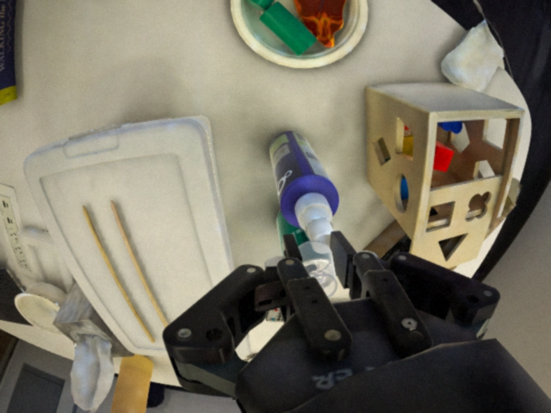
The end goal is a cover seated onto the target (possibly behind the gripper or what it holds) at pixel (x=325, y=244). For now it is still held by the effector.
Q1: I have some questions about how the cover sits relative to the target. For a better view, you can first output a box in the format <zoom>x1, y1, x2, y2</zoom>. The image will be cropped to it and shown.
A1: <zoom>260, 200, 360, 300</zoom>
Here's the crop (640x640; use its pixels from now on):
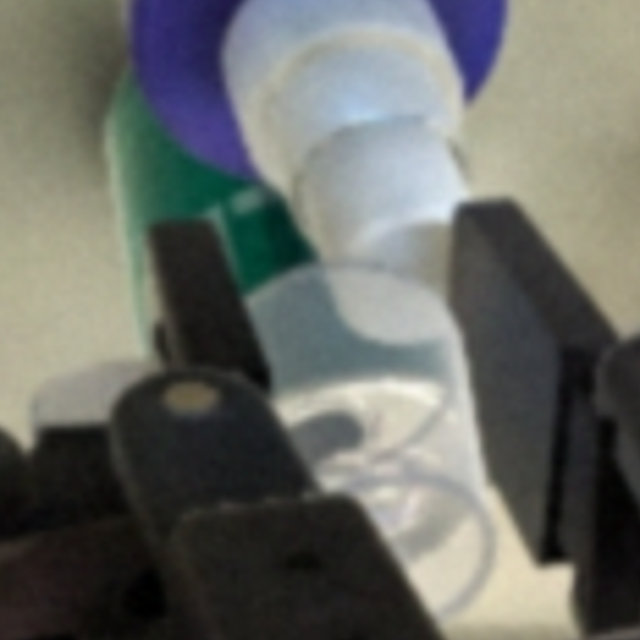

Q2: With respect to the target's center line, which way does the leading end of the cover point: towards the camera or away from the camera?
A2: Away

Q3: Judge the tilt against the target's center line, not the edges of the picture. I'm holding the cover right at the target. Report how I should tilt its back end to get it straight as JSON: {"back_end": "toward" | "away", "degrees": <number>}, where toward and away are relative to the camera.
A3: {"back_end": "away", "degrees": 11}

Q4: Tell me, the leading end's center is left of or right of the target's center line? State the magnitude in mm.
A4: Left, 10.6 mm

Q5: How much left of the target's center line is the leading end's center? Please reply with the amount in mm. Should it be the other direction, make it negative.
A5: 10.6
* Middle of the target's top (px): (417, 286)
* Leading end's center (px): (335, 369)
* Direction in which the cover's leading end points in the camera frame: [-0.03, -0.37, 0.93]
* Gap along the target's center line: 10.7 mm
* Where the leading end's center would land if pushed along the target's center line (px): (315, 300)
